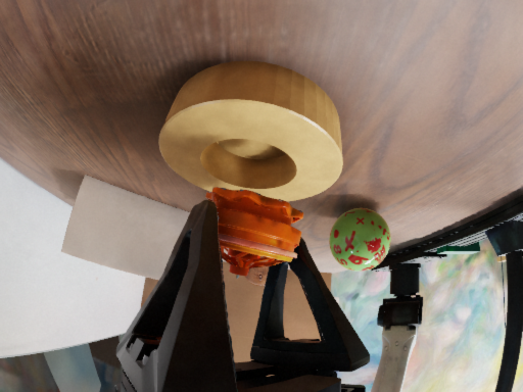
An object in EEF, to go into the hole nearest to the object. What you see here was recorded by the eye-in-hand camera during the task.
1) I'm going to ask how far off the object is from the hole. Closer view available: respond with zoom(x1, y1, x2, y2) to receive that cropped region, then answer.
zoom(130, 90, 340, 300)
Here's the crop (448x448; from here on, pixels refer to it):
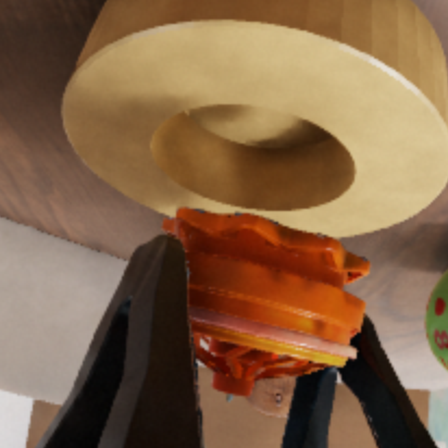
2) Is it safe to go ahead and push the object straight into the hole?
No. Tilt the object's back end 5° right and 9° to the near side, pivoting on its leading end. Move the object 6.4 mm left and 3.6 mm to the far side. Then push it straight in.
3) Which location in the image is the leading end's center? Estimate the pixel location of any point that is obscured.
[266, 243]
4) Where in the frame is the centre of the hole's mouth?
[252, 166]
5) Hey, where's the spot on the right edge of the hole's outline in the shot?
[352, 182]
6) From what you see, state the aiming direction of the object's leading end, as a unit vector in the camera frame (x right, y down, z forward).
[0.22, -0.94, 0.25]
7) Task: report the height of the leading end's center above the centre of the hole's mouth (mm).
21.9
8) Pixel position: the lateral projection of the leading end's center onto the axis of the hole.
[239, 245]
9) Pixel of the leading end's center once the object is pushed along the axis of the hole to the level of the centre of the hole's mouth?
[277, 163]
